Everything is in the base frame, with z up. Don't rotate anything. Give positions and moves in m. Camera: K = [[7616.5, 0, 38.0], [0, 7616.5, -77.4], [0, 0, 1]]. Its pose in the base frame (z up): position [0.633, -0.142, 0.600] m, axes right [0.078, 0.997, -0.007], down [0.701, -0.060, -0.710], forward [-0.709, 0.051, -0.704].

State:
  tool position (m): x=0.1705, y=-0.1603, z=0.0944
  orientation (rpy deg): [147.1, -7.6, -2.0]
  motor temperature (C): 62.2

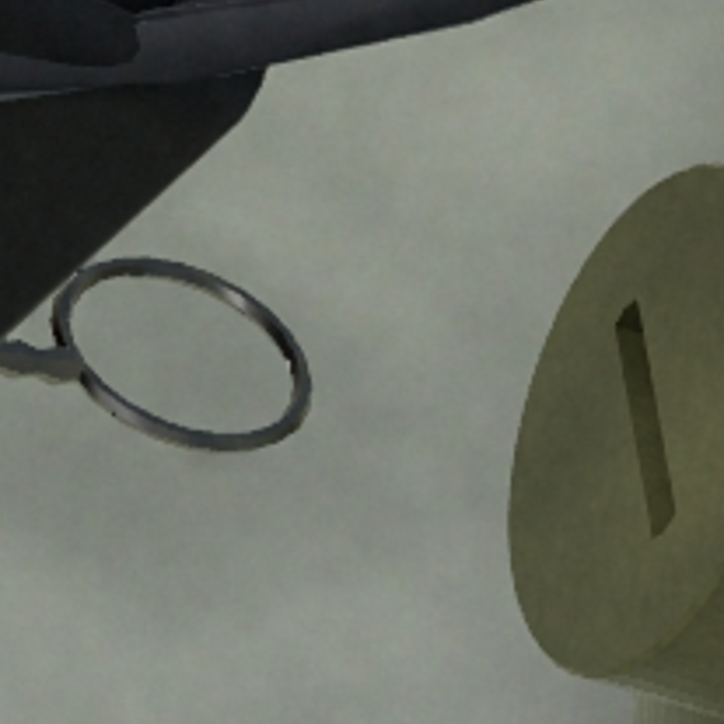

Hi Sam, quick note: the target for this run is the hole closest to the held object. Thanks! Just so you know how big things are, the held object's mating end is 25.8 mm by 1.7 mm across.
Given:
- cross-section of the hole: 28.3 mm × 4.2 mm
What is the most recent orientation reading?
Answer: [147.1, -7.6, -2.0]
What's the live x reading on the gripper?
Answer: 0.1705 m
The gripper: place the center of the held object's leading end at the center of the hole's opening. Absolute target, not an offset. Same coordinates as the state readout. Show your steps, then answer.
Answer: Now at x=0.1705, y=-0.1603, z=0.0944
Move by x=-0.0010, y=0.0321, z=-0.0099
x: 0.1705 - 0.0010 = 0.1695
y: -0.1603 + 0.0321 = -0.1282
z: 0.0944 - 0.0099 = 0.0845
=> x=0.1695, y=-0.1282, z=0.0845
